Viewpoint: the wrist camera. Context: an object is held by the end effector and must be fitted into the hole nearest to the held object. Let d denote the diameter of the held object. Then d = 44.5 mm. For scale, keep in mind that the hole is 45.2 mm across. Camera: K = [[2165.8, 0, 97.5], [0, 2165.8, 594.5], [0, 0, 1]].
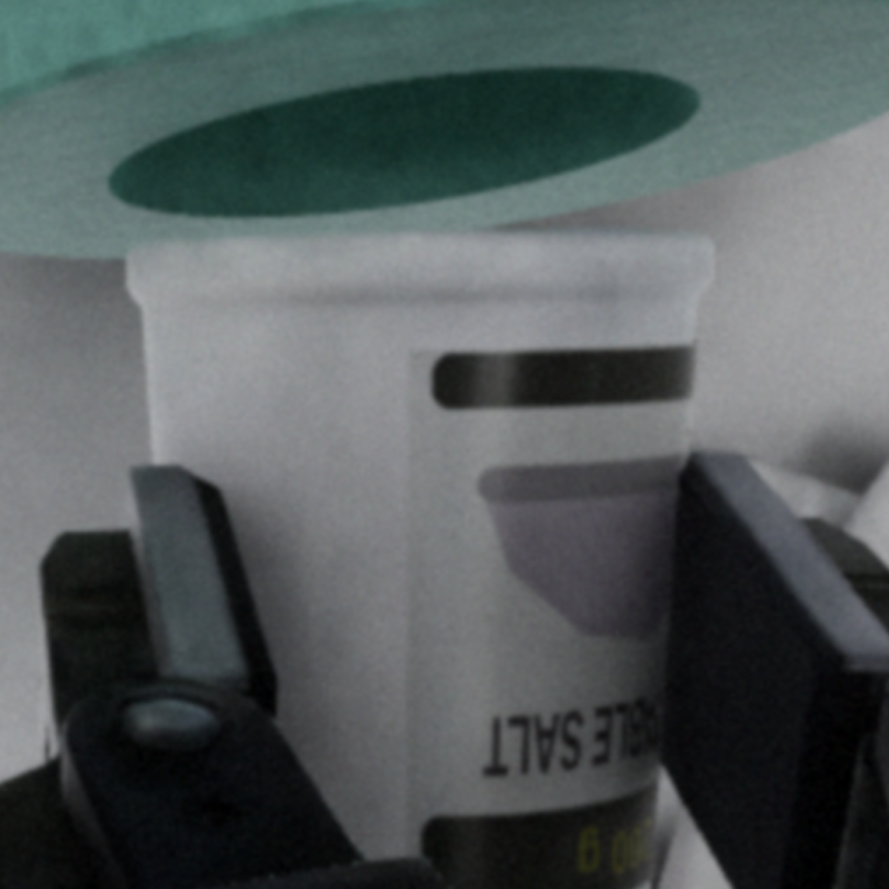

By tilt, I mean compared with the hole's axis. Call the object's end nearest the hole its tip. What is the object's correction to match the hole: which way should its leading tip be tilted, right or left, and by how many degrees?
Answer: Left, 7 degrees

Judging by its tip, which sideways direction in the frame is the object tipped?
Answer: Right

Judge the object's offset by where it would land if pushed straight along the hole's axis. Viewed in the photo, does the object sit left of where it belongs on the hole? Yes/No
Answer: No

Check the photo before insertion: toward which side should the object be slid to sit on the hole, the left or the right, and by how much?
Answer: The left, 0.6 mm

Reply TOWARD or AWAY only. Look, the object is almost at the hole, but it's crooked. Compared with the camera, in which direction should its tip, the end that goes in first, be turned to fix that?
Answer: AWAY
